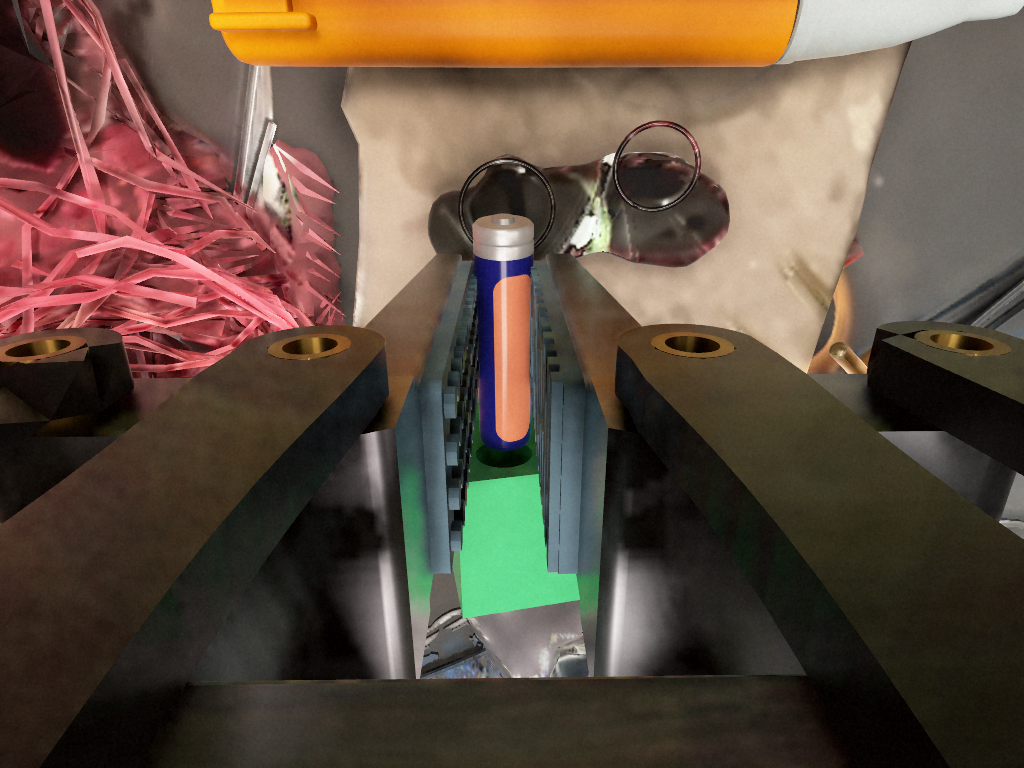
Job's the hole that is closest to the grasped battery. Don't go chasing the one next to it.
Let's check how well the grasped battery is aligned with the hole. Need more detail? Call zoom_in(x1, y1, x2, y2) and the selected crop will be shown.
zoom_in(380, 220, 660, 500)
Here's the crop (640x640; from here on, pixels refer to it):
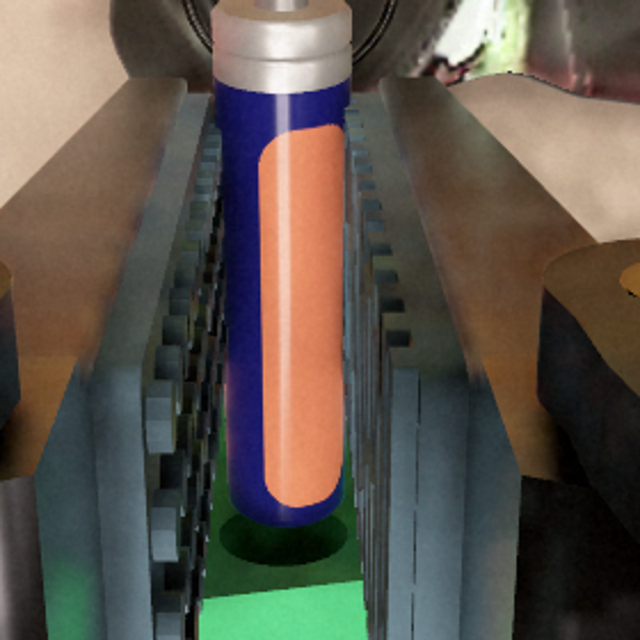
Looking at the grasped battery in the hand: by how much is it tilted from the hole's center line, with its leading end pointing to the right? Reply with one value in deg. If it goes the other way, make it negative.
0
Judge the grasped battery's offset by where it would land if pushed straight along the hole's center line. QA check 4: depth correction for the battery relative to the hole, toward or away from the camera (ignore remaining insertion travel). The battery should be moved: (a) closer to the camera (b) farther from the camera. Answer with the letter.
a
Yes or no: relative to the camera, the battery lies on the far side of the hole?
Yes
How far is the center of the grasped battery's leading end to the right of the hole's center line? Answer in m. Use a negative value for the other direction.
+0.0003
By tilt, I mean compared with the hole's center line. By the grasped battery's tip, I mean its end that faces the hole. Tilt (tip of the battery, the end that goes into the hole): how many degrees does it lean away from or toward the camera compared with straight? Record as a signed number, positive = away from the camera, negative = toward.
8°
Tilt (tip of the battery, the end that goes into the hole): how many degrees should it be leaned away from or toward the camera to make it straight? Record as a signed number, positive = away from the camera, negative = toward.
-8°
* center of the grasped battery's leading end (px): (286, 496)
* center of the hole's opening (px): (283, 534)
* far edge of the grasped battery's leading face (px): (285, 464)
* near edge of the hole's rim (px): (283, 566)
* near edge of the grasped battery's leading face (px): (286, 531)
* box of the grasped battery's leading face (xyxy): [227, 464, 344, 531]
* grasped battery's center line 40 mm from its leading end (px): (281, 51)
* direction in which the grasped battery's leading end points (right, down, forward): [0.00, 0.87, 0.50]
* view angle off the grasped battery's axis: 55 degrees
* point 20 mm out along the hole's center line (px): (280, 317)
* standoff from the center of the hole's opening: 0.0024 m
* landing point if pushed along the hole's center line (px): (286, 521)
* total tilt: 8 degrees
